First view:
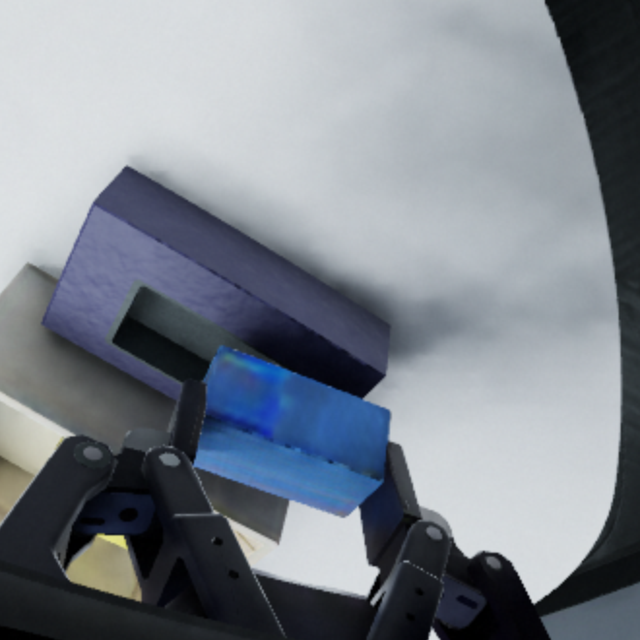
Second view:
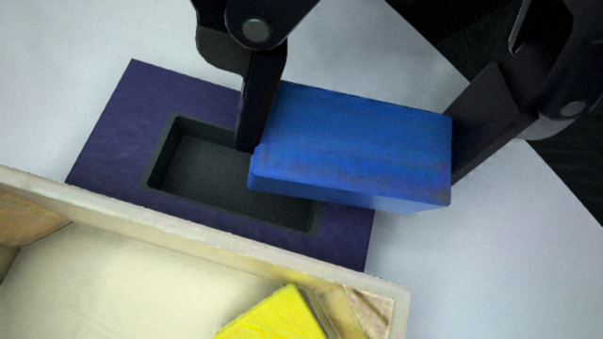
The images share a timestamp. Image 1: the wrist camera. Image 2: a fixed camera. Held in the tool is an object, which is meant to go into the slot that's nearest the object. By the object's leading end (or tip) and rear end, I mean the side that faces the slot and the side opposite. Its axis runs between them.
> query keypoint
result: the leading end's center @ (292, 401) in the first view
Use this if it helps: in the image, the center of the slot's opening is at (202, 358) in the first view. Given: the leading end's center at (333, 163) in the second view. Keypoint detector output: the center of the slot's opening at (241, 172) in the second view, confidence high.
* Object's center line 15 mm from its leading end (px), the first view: (285, 438)
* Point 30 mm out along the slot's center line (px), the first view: (176, 419)
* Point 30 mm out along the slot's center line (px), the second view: (240, 137)
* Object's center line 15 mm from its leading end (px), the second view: (346, 152)
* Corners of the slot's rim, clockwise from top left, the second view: (176, 114), (328, 160), (309, 233), (144, 185)
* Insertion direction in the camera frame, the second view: [-0.15, 0.35, 0.93]
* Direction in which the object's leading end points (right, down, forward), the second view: [-0.20, 0.20, 0.96]
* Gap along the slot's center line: 8.0 mm
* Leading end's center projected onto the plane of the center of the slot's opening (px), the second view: (328, 170)
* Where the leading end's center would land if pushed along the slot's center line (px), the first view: (296, 385)

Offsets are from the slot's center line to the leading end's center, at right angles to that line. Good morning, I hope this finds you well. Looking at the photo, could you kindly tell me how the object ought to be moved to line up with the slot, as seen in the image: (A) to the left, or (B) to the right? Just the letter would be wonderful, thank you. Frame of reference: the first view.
A

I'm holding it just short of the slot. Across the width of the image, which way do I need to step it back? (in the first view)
To the left.

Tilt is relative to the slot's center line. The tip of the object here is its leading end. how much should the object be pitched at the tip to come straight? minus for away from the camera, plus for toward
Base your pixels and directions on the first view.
-8°

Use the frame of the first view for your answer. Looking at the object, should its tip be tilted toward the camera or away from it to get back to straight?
away

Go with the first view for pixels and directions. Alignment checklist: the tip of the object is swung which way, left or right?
left

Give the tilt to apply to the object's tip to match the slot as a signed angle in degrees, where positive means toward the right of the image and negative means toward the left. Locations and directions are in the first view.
+3°

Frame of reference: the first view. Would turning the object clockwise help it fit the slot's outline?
Yes.

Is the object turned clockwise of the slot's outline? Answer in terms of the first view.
No.

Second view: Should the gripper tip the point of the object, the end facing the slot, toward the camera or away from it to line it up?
Toward the camera

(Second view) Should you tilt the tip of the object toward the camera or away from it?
toward
